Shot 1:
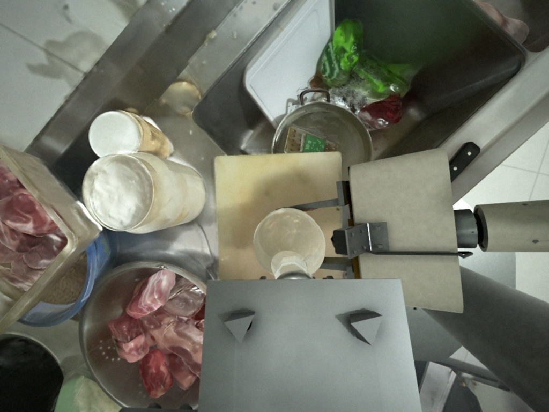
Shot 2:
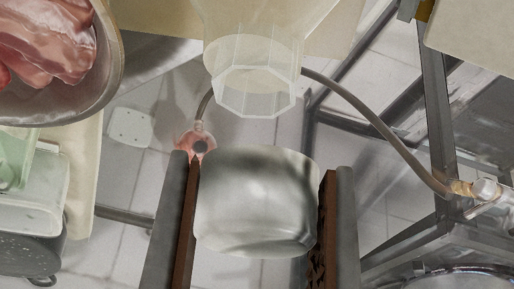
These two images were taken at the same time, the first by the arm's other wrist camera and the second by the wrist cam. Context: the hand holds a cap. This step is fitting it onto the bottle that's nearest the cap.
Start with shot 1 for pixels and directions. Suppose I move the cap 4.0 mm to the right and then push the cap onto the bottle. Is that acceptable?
Not yet. That move goes the wrong way. Tilt the cap's rear end 2° to the left and 9° toward the viewer, pivoting on its leading end. Move the cap 4.0 mm to the left. Then slide it straight on.
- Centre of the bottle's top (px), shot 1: (291, 278)
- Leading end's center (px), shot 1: (296, 292)
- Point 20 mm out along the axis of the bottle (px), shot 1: (290, 289)
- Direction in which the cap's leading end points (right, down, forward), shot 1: [0.08, -0.20, 0.98]
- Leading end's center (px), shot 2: (260, 168)
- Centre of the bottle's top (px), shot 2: (254, 93)
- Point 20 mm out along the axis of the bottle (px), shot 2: (246, 153)
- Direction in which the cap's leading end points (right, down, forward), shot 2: [0.09, -0.90, 0.42]
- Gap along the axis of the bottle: 24.2 mm
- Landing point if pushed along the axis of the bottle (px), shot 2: (268, 95)
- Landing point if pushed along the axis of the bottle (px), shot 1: (297, 278)
